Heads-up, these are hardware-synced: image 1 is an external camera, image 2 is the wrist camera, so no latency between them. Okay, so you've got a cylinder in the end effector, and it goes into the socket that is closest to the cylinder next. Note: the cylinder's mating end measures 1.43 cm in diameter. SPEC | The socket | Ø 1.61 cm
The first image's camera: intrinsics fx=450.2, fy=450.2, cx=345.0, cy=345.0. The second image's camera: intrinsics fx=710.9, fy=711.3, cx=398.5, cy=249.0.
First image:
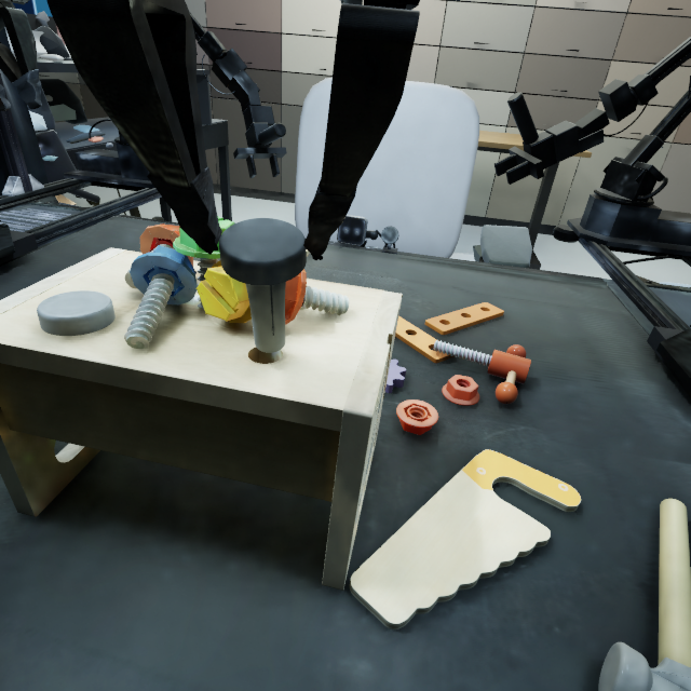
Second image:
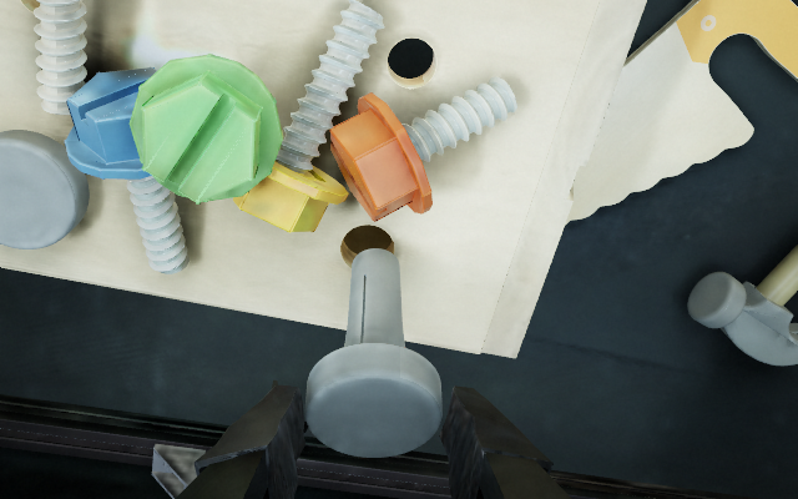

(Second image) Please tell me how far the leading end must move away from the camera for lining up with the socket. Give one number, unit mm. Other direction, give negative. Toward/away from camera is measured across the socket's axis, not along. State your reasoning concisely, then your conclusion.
The second image: leading end at (375,265), socket at (367,249)
The first image: leading end at (270,342), socket at (265,354)
Let g be the gap along the axis, d the offset away from the second image's camera, and s the offset to the right in the second image
s ≈ 2.5 mm
In the second image it looks 4.7 mm out along the axis: 0.44 g + 0.9 d - 0.01 s = 4.7
In the first image it looks 5.4 mm out along the axis: 0.84 g - 0.53 d - 0.09 s = 5.4
Solving: g = 7.6 mm, d = 1.5 mm
Final answer: -1.5
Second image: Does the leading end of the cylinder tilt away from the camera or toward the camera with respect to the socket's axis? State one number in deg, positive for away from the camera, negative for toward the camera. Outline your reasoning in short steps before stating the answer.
If it were straight, the cylinder would be seen about 27° from end-on
It's seen about 41° from end-on
Its rear end leans 41 - 27 = 14° away from the camera, so its leading end points toward the camera
Final answer: -14
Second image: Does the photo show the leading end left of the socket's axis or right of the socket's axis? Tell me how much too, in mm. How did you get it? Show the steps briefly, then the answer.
Leading end at (375,265), socket at (367,249)
Gap along the axis ≈ 7.7 mm
Pushed straight in, it lands at (375,254)
Its miss has a component of 8.3 px right
Scale that way ≈ 3.31 px/mm
Offset = 8.3 / 3.31 = 2.5 mm
Final answer: 2.5 mm right
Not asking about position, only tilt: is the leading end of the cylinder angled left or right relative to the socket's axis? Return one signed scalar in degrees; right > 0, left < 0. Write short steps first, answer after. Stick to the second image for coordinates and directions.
Leading end at (375,265)
50 mm back along its center line: (374,403)
If it were straight, that would be at (376,365)
The difference has a component of 1.6 px left
At about 4.26 px/mm, that's 1.6 / 4.26 = 0.4 mm
Its rear end leans asin(0.4 / 50) = 0° that way
Final answer: 0
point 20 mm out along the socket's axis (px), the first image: (264,316)
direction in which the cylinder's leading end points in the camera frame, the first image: [-0.07, 0.71, 0.71]
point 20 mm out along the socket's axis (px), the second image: (366,281)
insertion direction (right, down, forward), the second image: [-0.03, -0.44, 0.90]
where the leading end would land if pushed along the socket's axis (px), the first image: (270,356)
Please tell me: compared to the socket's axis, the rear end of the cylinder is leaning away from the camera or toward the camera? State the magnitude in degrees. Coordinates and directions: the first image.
14° toward
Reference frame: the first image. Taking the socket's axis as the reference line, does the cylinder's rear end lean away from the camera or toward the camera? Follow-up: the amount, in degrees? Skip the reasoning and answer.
14° toward
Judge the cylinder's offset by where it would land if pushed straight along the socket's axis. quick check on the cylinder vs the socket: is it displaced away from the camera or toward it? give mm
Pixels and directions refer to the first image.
toward the camera, 1.9 mm
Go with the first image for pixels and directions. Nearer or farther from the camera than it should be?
nearer
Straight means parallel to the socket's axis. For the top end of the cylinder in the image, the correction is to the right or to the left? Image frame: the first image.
right
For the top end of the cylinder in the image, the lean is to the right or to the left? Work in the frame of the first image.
left
